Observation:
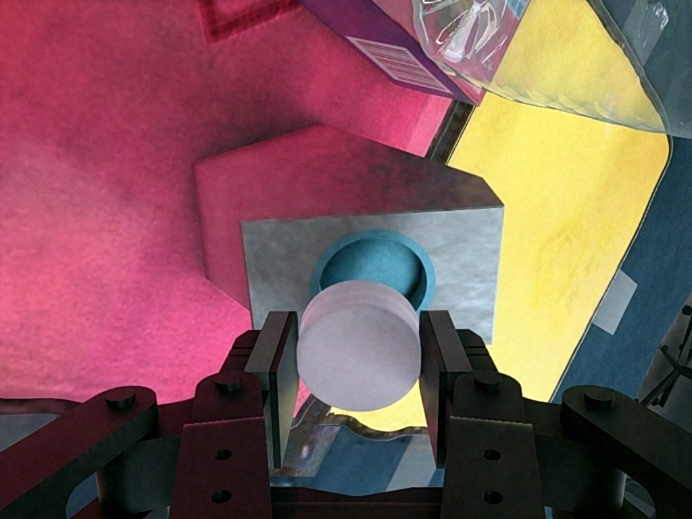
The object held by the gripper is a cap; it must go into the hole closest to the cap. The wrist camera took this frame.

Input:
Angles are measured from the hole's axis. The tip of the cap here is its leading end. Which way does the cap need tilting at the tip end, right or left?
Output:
Left
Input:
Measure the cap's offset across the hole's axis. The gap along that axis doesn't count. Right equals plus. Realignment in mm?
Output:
6.2 mm
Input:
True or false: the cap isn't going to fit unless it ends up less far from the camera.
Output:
False
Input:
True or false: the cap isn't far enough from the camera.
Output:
True
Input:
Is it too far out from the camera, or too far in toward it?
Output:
Too far in toward the camera, 2.0 mm.
